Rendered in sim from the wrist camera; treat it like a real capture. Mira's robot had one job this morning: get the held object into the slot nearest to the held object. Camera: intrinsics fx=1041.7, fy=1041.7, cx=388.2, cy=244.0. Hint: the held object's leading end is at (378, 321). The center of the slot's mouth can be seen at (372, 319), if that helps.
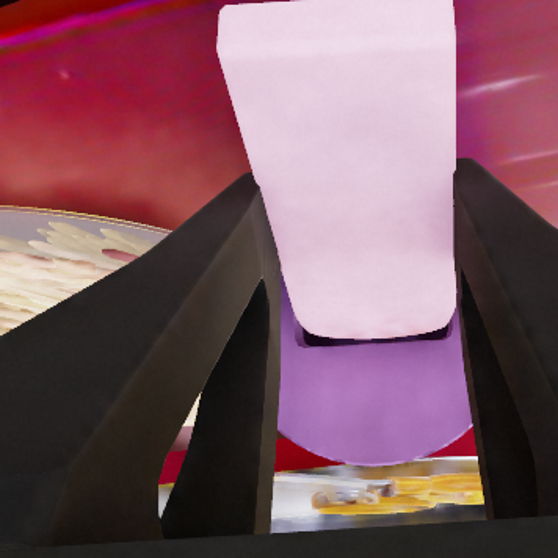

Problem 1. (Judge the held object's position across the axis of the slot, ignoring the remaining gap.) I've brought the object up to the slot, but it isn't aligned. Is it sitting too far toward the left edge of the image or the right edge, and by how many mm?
The right edge, 0.9 mm
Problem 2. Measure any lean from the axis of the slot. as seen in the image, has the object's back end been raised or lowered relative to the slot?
it's been raised.
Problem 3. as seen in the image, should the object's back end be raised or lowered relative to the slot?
it should be lowered.
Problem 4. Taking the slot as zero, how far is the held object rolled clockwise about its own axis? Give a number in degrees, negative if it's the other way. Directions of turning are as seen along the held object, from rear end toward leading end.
+1
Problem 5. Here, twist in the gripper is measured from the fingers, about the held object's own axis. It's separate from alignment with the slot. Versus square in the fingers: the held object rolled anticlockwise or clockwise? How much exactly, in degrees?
1° clockwise
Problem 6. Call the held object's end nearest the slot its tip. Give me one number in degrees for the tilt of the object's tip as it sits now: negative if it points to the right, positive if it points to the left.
-3°
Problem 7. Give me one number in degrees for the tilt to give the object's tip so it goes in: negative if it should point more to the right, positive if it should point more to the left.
+3°
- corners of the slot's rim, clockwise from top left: (292, 298), (450, 289), (453, 339), (295, 348)
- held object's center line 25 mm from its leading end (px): (366, 237)
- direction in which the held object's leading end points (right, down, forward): [0.06, 0.51, 0.86]
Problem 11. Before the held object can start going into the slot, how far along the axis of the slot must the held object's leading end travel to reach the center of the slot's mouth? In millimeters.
Unclear when looking along the axis: roughly 0 to 13 mm. A look from the side would settle it.
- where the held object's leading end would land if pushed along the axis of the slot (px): (378, 321)
